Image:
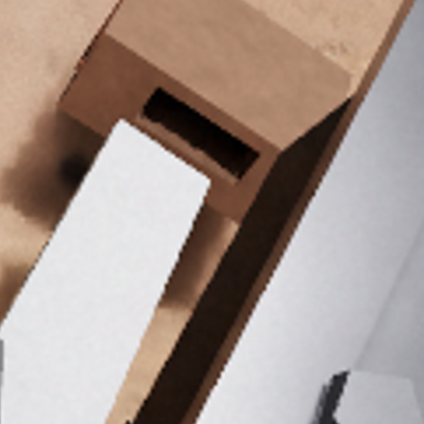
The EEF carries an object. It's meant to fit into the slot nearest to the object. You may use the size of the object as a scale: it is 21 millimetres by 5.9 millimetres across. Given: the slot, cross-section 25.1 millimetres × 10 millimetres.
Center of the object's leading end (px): (158, 159)
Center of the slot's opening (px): (197, 136)
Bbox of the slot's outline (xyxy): [133, 85, 261, 186]
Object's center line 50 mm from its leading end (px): (72, 329)
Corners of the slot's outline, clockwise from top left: (158, 85), (261, 154), (235, 186), (133, 119)
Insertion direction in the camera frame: [0.23, -0.56, 0.80]
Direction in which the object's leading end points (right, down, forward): [0.28, -0.59, 0.76]
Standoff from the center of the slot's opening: 16 mm
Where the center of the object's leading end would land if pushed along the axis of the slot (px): (176, 119)
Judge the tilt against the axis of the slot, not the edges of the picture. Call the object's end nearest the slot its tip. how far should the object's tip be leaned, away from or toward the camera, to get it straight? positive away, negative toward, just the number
+3°
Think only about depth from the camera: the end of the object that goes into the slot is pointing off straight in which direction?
Toward the camera
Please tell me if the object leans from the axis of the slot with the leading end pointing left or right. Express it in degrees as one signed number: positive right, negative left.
+2
